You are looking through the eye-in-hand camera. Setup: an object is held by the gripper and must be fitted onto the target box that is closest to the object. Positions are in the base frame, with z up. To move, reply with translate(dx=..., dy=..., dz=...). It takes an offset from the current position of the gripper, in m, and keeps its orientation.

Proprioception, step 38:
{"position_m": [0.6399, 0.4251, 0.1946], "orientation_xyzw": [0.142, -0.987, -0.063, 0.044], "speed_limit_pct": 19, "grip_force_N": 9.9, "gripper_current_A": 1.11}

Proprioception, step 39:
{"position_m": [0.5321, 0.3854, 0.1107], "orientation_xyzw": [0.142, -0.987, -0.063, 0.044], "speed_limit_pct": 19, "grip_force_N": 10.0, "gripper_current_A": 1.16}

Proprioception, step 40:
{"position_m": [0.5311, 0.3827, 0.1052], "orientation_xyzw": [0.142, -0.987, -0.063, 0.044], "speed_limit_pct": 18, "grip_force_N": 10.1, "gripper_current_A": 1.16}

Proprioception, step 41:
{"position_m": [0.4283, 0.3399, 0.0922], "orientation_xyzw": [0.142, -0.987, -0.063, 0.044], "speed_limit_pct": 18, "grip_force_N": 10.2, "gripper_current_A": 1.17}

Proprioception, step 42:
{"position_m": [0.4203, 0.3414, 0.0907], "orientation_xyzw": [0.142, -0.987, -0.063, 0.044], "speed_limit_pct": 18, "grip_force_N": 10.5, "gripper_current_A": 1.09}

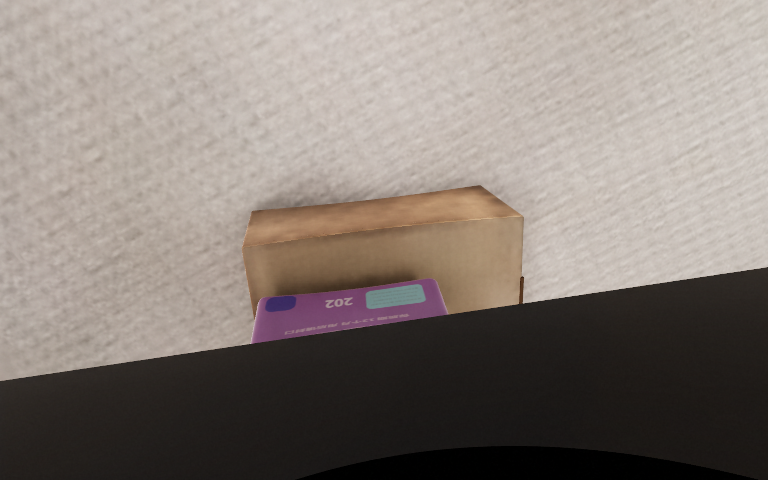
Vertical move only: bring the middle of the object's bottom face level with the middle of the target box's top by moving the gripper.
translate(dx=0.0000, dy=0.0000, dz=-0.0083)

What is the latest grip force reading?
10.5 N

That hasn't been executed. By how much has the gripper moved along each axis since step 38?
[-0.2196, -0.0837, -0.1039]
